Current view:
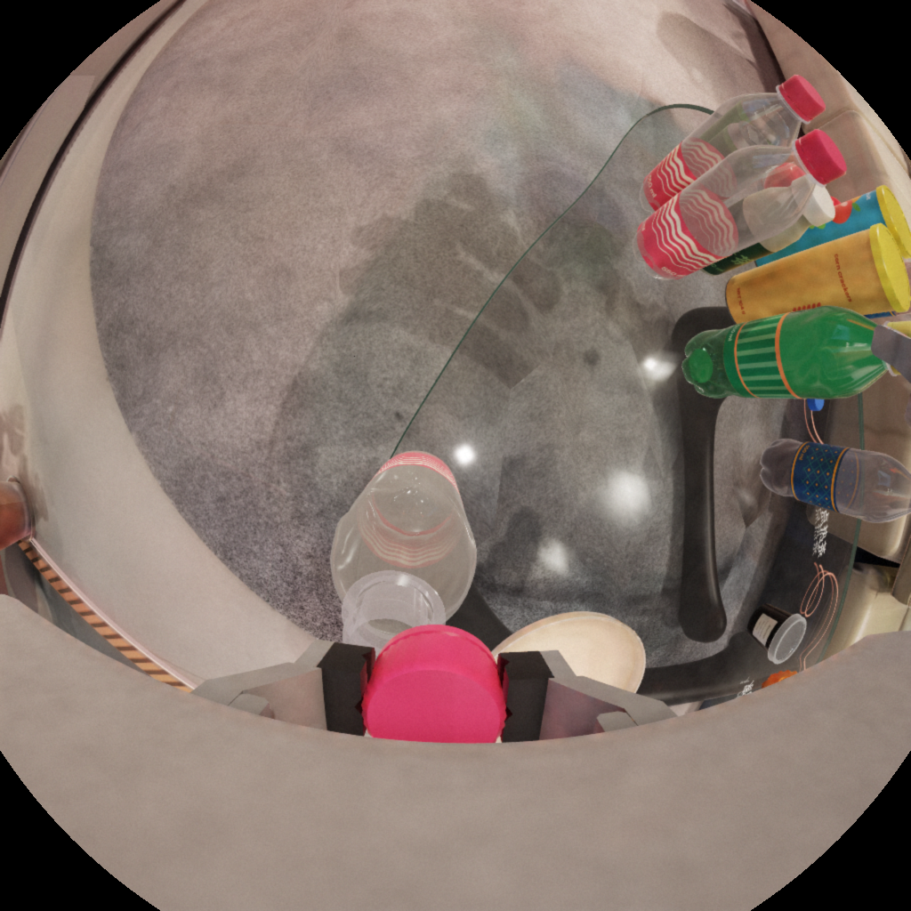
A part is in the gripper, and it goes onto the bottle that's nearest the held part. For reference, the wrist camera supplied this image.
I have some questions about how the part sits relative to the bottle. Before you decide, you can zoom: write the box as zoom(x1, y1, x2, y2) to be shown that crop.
zoom(220, 490, 520, 790)
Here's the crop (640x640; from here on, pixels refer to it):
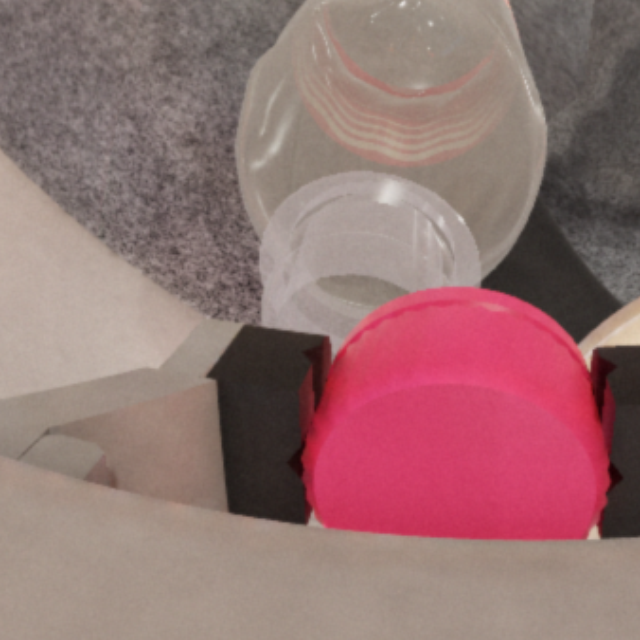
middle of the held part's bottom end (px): [460, 403]
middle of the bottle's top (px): [357, 342]
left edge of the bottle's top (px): [259, 330]
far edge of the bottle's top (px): [356, 413]
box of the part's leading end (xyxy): [328, 287, 592, 503]
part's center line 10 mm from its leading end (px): [457, 448]
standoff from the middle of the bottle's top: 11.0 mm
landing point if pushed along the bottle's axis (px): [458, 349]

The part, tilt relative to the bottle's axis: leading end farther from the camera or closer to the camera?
farther

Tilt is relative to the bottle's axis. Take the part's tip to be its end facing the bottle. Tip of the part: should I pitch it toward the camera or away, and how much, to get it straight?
Toward, 11°

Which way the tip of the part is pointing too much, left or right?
It points too much to the right.

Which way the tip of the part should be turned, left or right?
It should be turned to the left.
